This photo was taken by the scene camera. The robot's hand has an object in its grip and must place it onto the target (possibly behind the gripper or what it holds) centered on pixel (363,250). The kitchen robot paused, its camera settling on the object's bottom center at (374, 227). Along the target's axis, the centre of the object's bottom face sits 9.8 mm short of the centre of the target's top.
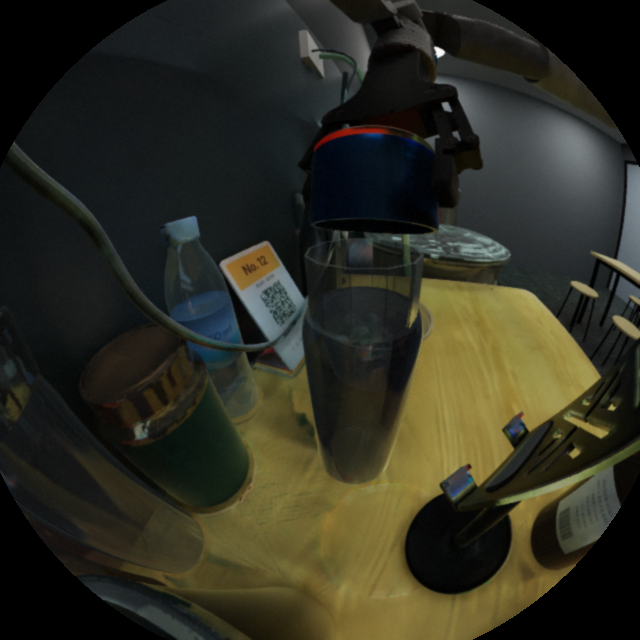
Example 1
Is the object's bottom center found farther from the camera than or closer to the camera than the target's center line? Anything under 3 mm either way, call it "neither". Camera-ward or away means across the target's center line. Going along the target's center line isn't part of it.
farther
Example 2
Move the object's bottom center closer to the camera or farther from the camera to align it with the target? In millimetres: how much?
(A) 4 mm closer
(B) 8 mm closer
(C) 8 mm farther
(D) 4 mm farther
B
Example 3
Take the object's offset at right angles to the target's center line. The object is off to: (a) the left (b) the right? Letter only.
b
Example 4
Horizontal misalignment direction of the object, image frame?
right
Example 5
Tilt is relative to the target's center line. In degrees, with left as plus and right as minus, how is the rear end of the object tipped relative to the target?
-2°
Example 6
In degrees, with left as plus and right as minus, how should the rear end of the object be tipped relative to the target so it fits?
+2°
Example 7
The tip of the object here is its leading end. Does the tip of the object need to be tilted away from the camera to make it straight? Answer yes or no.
yes
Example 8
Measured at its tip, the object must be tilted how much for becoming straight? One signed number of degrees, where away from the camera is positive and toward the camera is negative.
+16°
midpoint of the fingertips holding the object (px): (371, 199)
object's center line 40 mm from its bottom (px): (374, 153)
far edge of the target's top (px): (364, 238)
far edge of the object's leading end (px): (372, 233)
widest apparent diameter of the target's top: 118 px
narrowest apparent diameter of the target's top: 31 px
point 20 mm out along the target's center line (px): (363, 208)
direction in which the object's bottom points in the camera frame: [-0.02, 0.96, 0.27]
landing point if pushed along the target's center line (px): (374, 246)
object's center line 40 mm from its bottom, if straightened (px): (371, 147)
